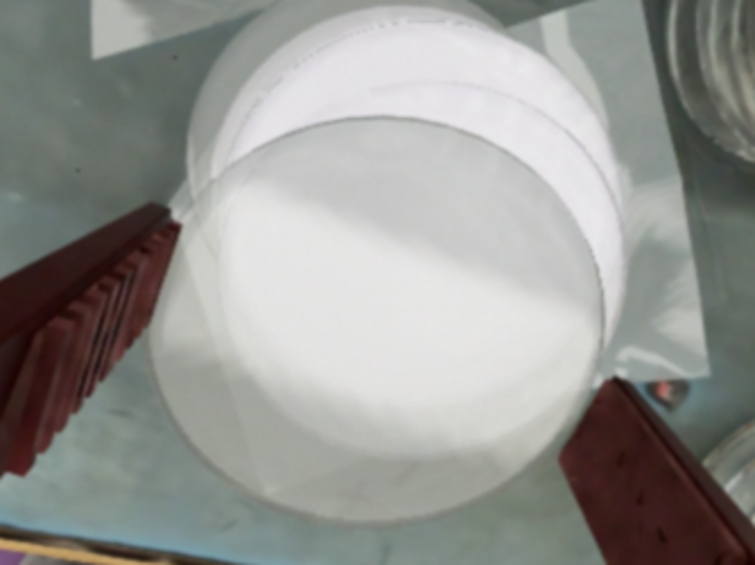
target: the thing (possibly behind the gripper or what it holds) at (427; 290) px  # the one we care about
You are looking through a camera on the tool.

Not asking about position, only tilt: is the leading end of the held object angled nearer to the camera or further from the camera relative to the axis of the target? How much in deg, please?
0°
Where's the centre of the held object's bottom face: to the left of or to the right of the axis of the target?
Left
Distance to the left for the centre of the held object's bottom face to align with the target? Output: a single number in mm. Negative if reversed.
-11
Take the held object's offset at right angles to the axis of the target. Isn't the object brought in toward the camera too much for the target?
No
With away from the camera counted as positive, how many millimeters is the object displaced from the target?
5 mm
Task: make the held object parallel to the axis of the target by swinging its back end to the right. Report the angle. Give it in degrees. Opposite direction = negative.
1
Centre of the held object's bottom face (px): [379, 341]
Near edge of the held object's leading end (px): [337, 114]
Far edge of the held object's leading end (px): [412, 519]
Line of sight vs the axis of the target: 23°
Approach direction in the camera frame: [-0.07, -0.30, 0.95]
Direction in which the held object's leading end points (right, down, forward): [-0.06, -0.31, 0.95]
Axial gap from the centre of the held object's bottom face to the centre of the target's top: 10 mm
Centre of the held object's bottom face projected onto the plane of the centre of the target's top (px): [378, 319]
